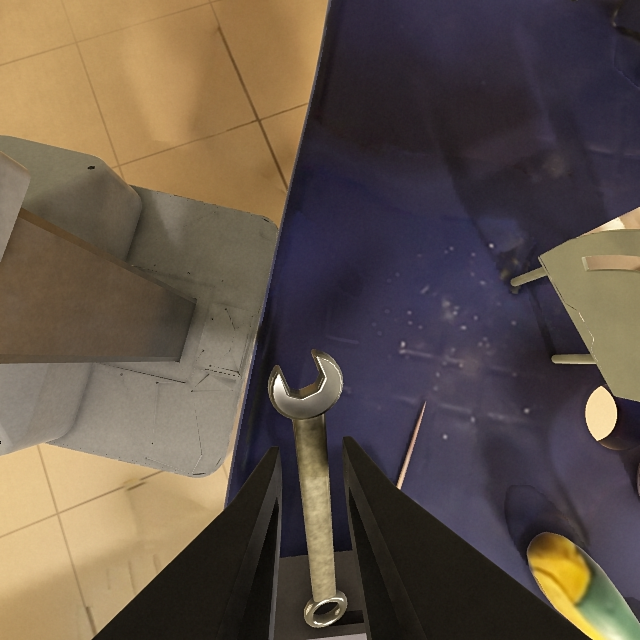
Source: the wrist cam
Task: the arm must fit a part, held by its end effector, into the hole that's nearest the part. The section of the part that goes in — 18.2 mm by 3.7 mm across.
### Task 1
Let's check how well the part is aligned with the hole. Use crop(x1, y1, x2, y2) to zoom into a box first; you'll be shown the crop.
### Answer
crop(230, 450, 420, 640)
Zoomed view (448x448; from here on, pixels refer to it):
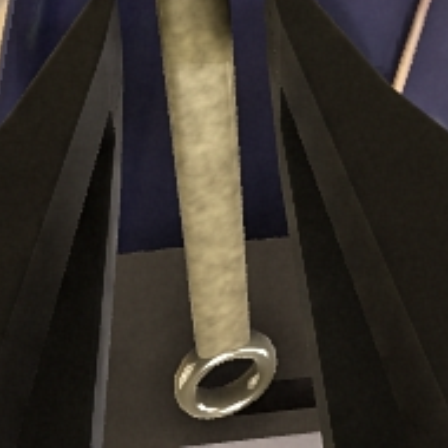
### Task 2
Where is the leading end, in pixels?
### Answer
[228, 406]
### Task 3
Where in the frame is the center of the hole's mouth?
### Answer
[278, 395]
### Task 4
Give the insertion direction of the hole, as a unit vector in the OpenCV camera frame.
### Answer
[0.08, 0.94, 0.33]
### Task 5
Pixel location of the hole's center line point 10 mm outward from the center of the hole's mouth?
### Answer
[275, 359]
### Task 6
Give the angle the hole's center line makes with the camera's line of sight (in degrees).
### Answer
28.0°
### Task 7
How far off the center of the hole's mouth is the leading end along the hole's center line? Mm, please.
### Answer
2.3 mm
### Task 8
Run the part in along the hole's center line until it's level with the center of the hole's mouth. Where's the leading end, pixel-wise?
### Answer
[229, 414]
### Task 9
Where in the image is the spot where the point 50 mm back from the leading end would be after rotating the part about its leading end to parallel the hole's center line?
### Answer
[205, 201]
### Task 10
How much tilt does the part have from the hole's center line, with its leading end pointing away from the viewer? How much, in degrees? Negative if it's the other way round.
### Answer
0.6
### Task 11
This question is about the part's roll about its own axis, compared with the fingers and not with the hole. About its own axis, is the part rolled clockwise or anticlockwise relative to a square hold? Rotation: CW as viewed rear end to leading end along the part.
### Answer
anticlockwise
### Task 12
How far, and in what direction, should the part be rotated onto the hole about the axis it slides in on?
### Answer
12.6 degrees clockwise
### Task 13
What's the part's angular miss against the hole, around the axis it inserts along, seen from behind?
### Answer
12.6 degrees counterclockwise
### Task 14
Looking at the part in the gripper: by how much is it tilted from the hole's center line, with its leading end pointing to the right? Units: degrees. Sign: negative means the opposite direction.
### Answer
-0.9
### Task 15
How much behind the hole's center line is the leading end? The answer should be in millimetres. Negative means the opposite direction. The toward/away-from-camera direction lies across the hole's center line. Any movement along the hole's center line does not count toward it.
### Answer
-1.9
